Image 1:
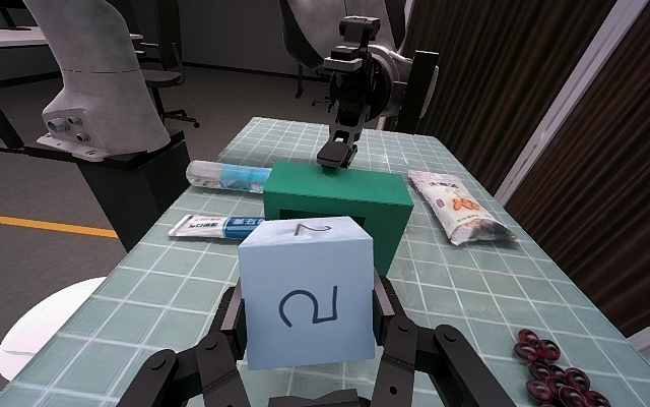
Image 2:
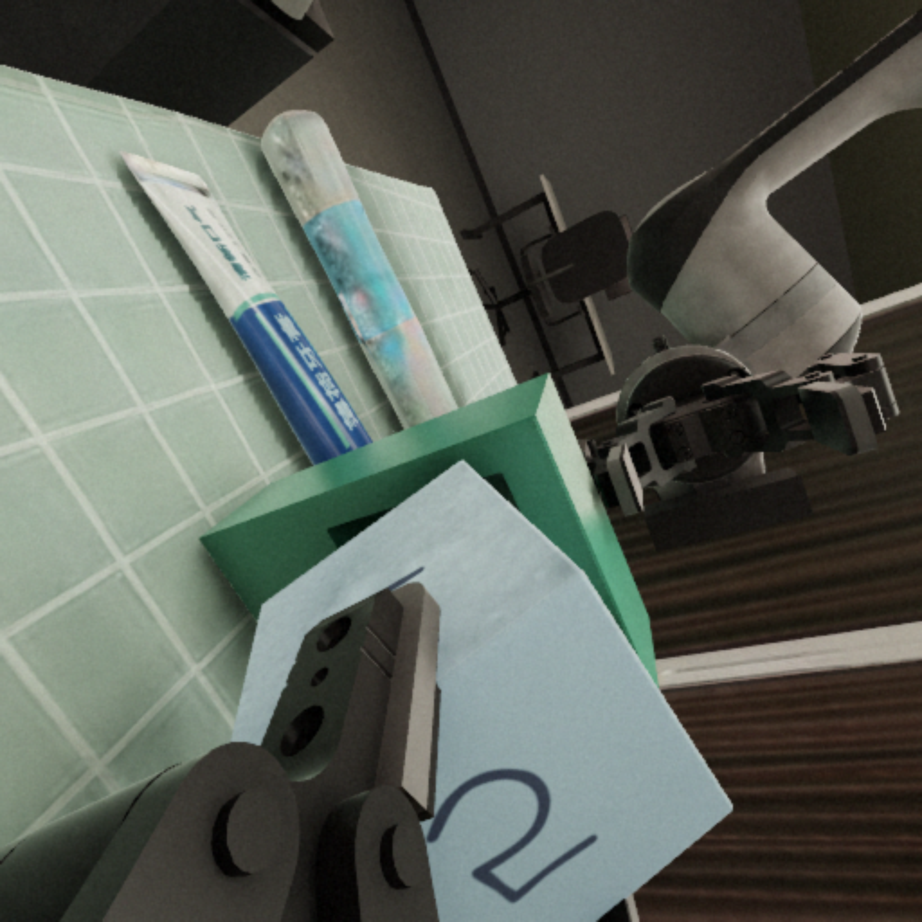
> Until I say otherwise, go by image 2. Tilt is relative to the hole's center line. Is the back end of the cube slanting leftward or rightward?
It slants rightward.

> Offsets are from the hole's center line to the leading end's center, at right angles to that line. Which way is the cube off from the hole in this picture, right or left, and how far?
Left, 3.0 mm

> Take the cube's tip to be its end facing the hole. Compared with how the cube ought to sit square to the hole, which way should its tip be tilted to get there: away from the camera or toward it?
Toward it

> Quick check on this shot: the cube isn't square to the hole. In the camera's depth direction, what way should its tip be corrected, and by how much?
Toward the camera, 20°

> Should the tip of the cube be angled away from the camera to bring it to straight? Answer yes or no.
no

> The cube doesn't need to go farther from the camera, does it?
Yes, it does.

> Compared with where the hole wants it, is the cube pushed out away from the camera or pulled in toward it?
Pulled in

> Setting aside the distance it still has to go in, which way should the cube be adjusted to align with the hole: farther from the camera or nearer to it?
Farther

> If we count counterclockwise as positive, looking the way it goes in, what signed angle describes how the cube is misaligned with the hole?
7°
